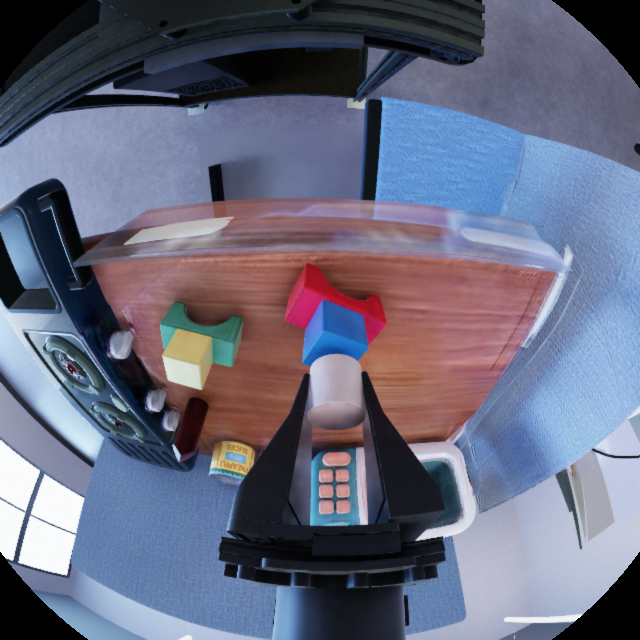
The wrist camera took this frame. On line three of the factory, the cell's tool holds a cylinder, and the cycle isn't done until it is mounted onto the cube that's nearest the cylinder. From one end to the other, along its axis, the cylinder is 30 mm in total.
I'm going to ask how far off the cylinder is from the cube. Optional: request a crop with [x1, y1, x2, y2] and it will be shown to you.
[260, 320, 410, 470]
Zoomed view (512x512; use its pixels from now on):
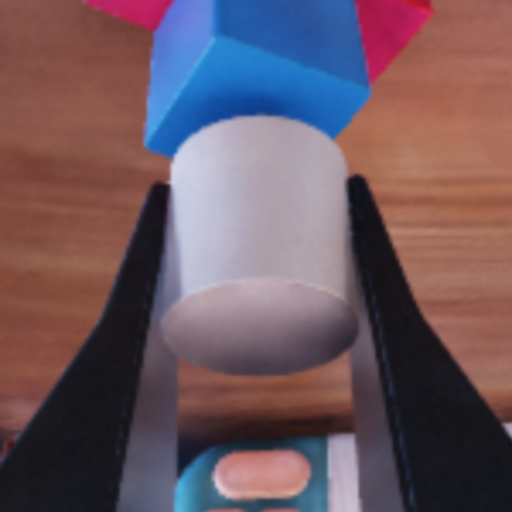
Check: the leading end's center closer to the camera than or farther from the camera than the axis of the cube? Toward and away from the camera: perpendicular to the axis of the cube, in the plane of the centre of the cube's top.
farther
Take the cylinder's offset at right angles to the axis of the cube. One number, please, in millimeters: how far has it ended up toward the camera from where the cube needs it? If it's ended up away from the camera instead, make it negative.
-3 mm
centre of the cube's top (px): (255, 122)
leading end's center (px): (259, 173)
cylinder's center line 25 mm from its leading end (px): (260, 305)
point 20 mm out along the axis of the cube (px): (258, 217)
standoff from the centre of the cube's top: 9 mm
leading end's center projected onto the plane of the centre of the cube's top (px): (258, 134)
